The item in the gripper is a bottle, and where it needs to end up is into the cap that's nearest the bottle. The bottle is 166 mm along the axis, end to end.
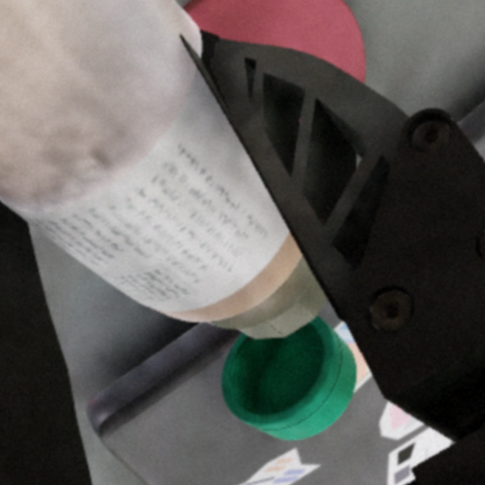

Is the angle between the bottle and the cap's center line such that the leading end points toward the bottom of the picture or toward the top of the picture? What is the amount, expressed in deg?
up, 1 degree

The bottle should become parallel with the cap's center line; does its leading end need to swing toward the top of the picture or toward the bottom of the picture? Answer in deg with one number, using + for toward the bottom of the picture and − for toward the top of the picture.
1

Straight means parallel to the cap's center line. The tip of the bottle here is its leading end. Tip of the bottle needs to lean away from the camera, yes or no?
No

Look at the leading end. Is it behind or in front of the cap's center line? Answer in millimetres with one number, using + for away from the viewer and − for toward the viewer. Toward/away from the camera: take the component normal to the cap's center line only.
-10.9

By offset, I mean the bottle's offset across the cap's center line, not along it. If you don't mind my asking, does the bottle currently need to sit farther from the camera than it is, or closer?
farther

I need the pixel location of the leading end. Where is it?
[277, 280]

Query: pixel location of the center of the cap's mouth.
[275, 364]

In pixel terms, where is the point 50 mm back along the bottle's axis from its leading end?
[175, 187]

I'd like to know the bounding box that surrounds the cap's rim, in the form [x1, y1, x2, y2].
[229, 317, 324, 414]

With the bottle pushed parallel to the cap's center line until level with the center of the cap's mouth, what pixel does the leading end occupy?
[337, 333]

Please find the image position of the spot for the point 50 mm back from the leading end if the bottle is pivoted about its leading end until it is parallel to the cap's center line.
[164, 175]
